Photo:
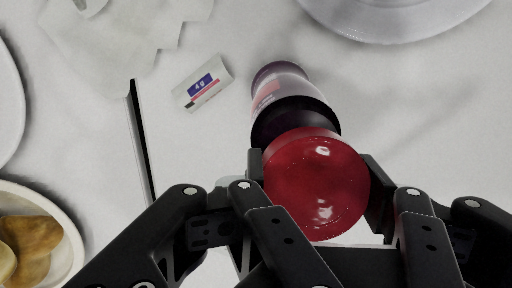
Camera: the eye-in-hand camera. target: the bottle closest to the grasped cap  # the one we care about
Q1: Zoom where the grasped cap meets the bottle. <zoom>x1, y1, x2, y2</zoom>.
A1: <zoom>180, 78, 390, 288</zoom>
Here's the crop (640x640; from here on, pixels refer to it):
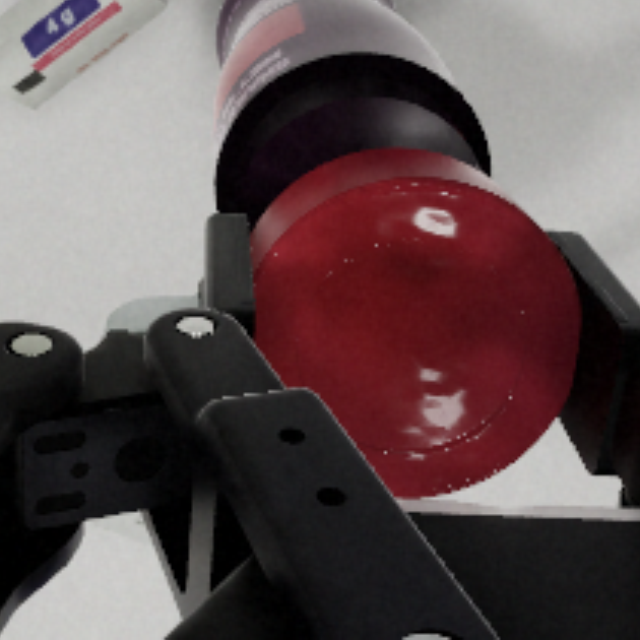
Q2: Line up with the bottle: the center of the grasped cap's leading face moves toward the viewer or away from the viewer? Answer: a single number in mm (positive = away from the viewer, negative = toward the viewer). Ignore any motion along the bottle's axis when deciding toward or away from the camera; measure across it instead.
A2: -8.7
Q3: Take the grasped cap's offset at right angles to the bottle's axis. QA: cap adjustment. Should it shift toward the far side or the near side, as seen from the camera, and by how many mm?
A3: Near side, 8.7 mm
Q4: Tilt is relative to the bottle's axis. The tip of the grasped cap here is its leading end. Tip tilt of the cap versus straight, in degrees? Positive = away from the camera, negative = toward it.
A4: +11°
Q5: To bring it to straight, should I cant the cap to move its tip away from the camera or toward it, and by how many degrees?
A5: Tip toward the camera, 11°
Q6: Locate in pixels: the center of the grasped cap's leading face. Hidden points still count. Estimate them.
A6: (389, 298)
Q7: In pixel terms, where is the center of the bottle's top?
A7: (361, 214)
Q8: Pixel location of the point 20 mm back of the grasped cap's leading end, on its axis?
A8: (410, 347)
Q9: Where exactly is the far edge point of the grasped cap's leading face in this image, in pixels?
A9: (431, 432)
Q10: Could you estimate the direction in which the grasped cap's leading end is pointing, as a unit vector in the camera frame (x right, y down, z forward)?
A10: [0.00, -0.25, 0.97]
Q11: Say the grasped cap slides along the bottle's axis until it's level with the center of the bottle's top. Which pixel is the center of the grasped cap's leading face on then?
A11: (376, 256)
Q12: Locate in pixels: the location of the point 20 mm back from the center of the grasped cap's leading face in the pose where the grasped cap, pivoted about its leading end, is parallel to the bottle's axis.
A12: (411, 371)
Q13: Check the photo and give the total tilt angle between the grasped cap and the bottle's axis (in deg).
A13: 11°
